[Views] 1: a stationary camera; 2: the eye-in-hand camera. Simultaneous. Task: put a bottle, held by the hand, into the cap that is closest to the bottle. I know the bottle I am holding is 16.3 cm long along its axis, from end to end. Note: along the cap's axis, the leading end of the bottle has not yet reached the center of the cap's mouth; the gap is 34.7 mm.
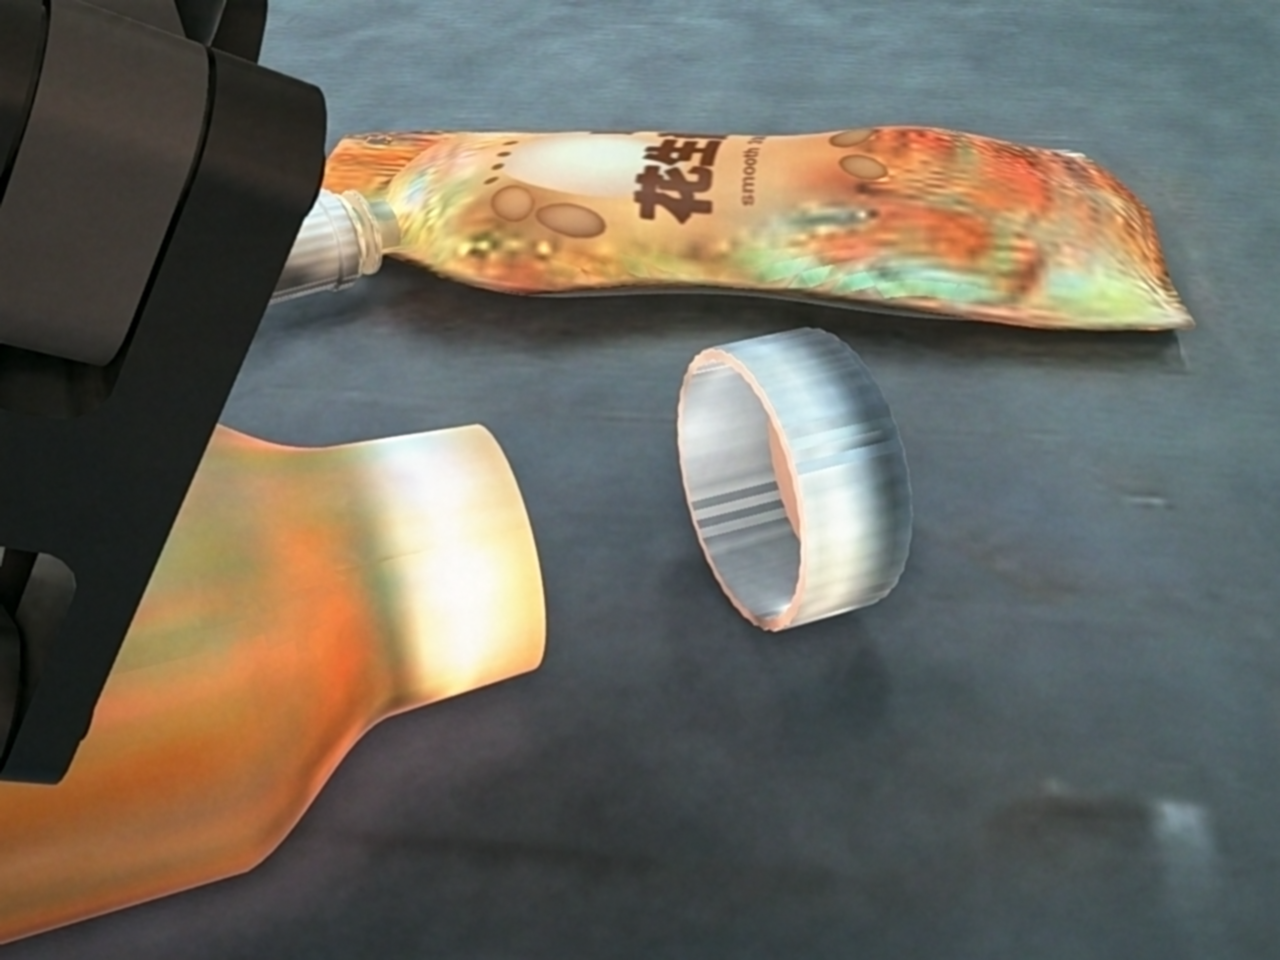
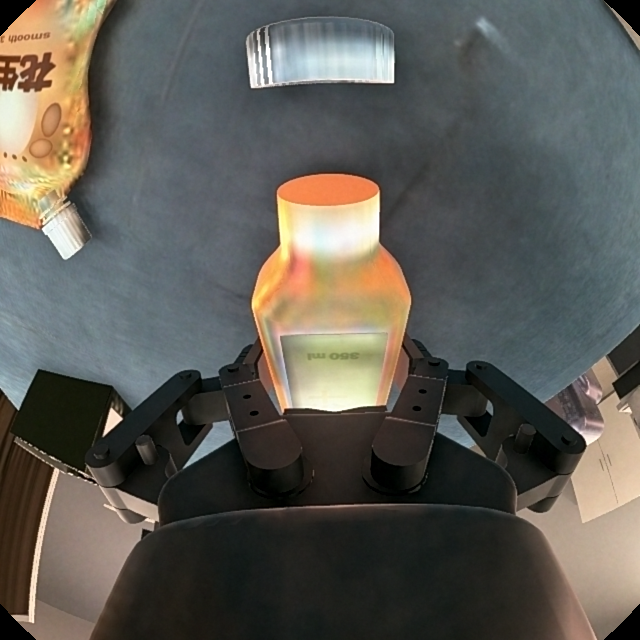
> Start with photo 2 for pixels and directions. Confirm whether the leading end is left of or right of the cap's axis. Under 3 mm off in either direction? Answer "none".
none
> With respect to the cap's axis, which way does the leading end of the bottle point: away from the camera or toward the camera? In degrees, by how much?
away, 1°
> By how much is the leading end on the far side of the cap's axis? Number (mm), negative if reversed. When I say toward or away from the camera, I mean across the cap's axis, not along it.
-1
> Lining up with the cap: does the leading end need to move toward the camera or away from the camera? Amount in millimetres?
away, 1 mm
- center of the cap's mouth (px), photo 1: (737, 490)
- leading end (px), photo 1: (501, 547)
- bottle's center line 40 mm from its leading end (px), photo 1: (191, 620)
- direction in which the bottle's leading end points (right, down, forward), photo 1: [0.92, -0.21, 0.34]
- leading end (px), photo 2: (328, 187)
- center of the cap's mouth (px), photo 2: (322, 81)
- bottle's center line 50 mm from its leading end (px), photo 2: (331, 303)
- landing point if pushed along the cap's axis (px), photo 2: (323, 81)
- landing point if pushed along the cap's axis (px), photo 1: (738, 488)
